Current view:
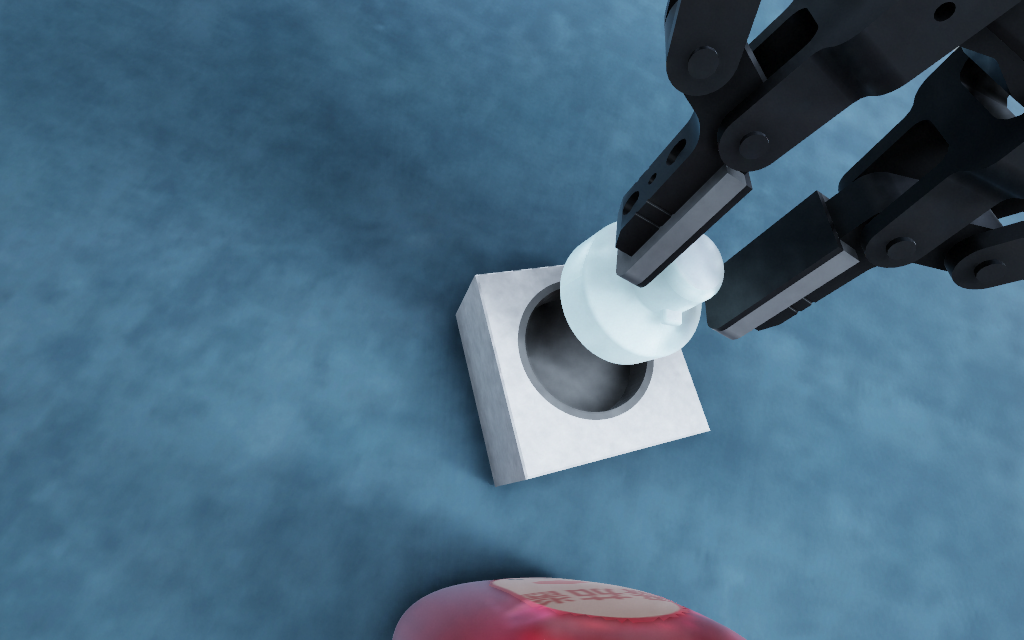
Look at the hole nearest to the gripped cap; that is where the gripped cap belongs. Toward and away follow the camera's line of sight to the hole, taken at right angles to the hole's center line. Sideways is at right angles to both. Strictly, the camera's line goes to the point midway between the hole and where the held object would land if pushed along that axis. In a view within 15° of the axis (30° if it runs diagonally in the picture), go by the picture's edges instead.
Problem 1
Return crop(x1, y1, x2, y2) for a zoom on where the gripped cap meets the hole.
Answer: crop(440, 220, 720, 500)
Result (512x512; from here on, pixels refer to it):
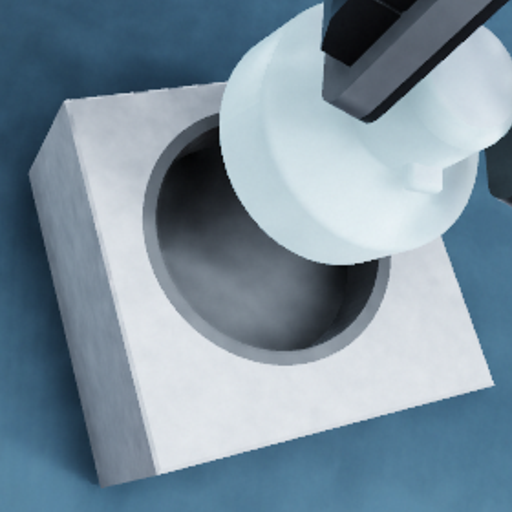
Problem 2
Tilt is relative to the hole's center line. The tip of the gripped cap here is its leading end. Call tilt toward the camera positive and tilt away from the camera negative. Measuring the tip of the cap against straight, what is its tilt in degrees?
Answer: +2°
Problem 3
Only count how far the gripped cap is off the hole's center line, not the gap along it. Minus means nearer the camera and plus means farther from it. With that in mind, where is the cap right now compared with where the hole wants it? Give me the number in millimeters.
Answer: +10.4 mm
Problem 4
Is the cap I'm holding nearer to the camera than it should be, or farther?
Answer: It's farther than it should be.
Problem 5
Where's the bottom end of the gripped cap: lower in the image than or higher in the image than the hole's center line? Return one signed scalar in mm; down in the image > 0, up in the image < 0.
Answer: -5.9
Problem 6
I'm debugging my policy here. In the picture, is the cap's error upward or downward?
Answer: Upward
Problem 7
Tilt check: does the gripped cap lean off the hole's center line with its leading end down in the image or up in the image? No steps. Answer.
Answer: up
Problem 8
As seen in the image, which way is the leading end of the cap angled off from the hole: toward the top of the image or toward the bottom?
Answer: top
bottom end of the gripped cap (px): (325, 145)
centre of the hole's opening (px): (270, 230)
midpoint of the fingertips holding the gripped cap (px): (459, 92)
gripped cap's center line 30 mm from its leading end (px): (445, 88)
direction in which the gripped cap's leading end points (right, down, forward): [-0.39, 0.23, 0.89]
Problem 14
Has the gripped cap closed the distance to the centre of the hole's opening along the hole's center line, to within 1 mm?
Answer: no
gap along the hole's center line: 14.8 mm
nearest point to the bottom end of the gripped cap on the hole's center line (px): (307, 204)
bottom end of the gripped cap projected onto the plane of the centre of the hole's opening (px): (288, 175)
